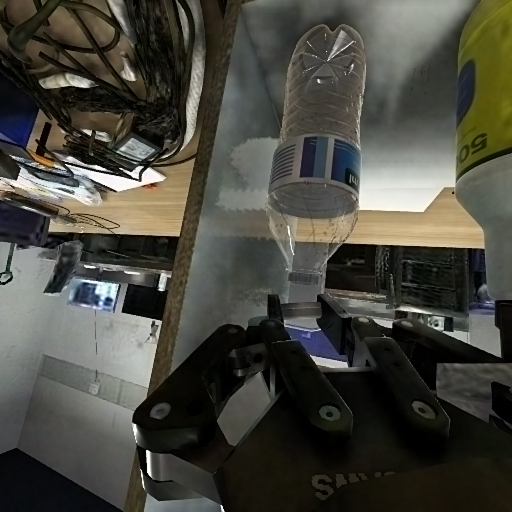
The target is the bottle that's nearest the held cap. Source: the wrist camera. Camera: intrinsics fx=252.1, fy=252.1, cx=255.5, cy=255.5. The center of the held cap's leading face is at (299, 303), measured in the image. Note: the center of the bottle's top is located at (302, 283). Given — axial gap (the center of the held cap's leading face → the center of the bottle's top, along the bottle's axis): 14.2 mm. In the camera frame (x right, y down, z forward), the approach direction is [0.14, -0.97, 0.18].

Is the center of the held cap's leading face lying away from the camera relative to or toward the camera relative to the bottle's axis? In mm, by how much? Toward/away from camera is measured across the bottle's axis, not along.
Can't tell exactly from this view: probably between 24.0 mm toward and 5.0 mm away. I'd look again from closer, or from another side.
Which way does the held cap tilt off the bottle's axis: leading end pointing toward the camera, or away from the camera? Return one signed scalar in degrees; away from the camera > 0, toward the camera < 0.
0.9
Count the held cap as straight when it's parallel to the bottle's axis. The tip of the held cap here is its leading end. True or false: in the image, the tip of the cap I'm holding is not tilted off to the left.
False
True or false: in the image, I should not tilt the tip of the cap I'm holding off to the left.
True
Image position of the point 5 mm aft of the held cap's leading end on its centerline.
(300, 311)
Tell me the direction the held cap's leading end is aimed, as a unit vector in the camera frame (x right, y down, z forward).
[-0.05, -0.97, 0.23]
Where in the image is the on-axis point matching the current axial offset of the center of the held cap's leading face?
(300, 303)
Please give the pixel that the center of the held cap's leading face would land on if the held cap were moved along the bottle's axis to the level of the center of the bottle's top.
(301, 281)
